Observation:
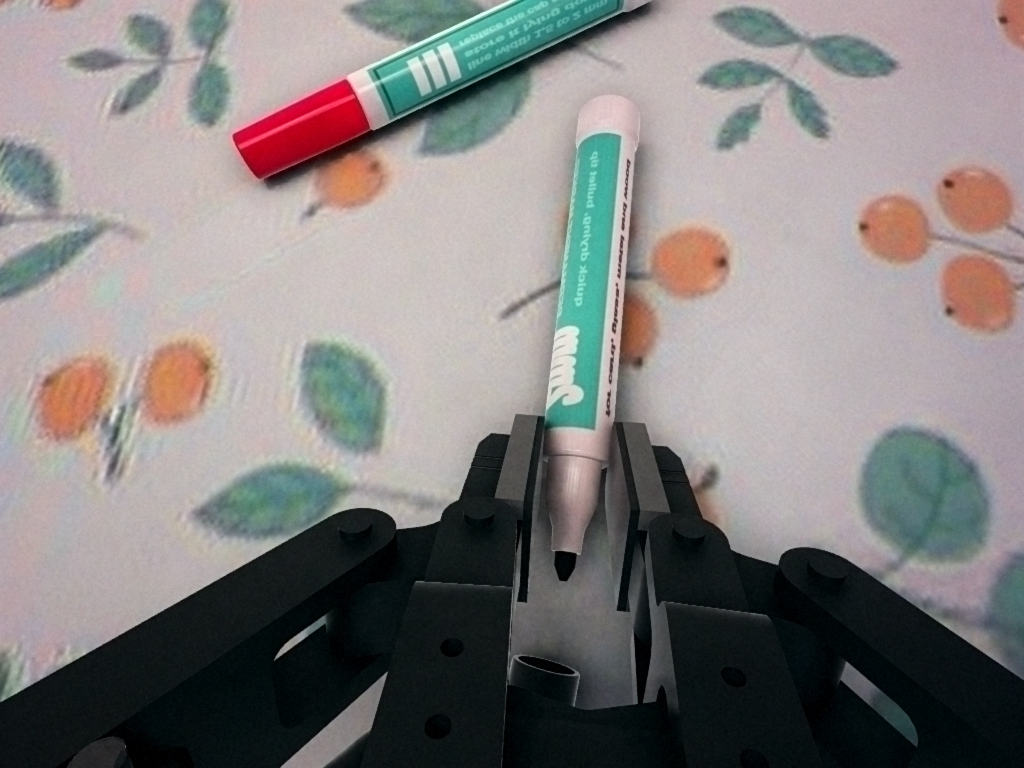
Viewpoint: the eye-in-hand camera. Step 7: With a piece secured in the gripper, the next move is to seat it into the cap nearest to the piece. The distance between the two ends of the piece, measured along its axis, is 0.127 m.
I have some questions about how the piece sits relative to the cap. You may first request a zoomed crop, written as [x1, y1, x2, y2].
[380, 410, 710, 740]
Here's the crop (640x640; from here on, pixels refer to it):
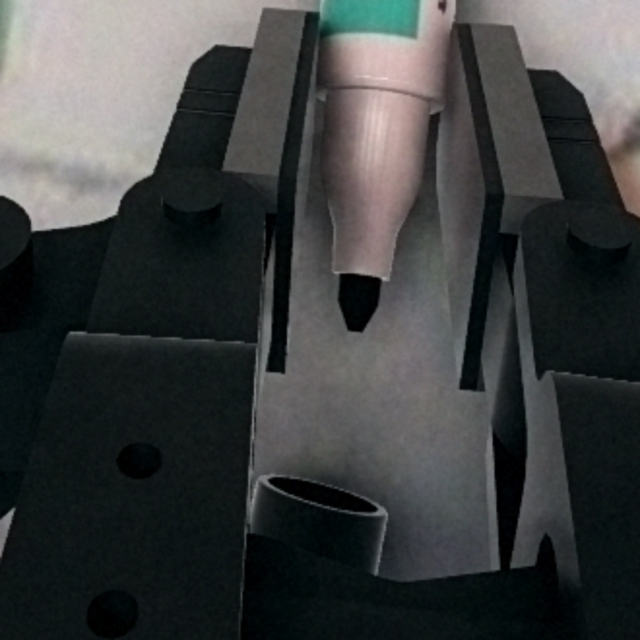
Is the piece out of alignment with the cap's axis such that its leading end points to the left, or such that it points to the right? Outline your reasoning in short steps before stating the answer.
Leading end at (355, 331)
30 mm back along its center line: (381, 69)
If it were straight, that would be at (407, 70)
The difference has a component of 26.0 px to the left
At about 8.5 px/mm, that's 26.0 / 8.5 = 3.1 mm
Its back end leans asin(3.1 / 30) = 6° that way, so its leading end points to the right
Answer: right
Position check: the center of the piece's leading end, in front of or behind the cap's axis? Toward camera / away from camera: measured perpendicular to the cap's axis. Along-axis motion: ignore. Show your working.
Leading end at (355, 331), cap at (322, 494)
Gap along the axis ≈ 18.4 mm
Pushed straight in, it lands at (319, 509)
Its miss has a component of 15.0 px toward the viewer
Scale that way ≈ 1.66 px/mm
Offset = 15.0 / 1.66 = 9.0 mm
Answer: in front
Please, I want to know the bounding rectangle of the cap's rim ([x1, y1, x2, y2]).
[267, 477, 377, 513]
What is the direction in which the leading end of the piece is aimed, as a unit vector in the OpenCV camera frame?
[-0.13, 0.93, -0.33]
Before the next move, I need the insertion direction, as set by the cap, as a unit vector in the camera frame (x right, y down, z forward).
[-0.23, 0.94, -0.27]
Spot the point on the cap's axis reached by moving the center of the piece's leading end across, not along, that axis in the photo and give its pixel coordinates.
(355, 329)
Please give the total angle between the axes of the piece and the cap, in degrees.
7 deg
